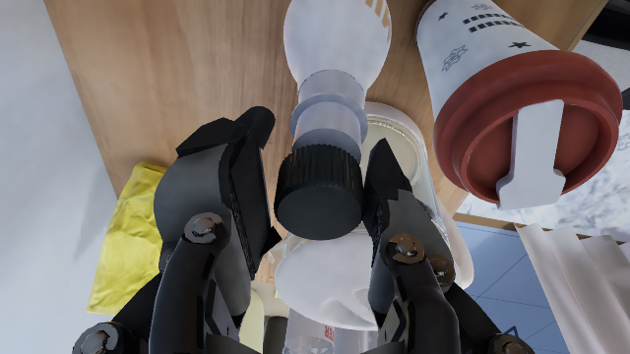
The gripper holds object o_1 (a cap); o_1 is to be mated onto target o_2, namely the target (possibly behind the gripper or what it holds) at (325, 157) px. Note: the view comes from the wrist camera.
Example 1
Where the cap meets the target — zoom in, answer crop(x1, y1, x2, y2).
crop(250, 110, 390, 250)
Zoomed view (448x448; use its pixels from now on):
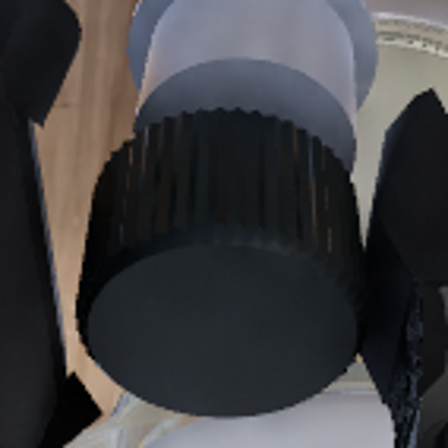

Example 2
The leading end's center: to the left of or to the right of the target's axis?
left

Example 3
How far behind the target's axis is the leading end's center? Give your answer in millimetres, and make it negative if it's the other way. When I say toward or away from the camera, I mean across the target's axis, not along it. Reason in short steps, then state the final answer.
Leading end at (224, 211), target at (243, 150)
Gap along the axis ≈ 2.8 mm
Pushed straight on, it lands at (226, 195)
Its miss has a component of 46.0 px away from the viewer
Scale that way ≈ 6.35 px/mm
Offset = 46.0 / 6.35 = 7.2 mm
So: 7.2

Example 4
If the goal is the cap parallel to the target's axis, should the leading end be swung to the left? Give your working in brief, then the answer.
Leading end at (224, 211)
10 mm back along its center line: (223, 273)
If it were straight, that would be at (218, 272)
The difference has a component of 4.9 px to the right
At about 8.93 px/mm, that's 4.9 / 8.93 = 0.5 mm
Its rear end leans asin(0.5 / 10) = 3° that way, so its leading end points to the left
So: no
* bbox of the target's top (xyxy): [131, 58, 355, 231]
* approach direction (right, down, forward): [0.08, -0.69, 0.72]
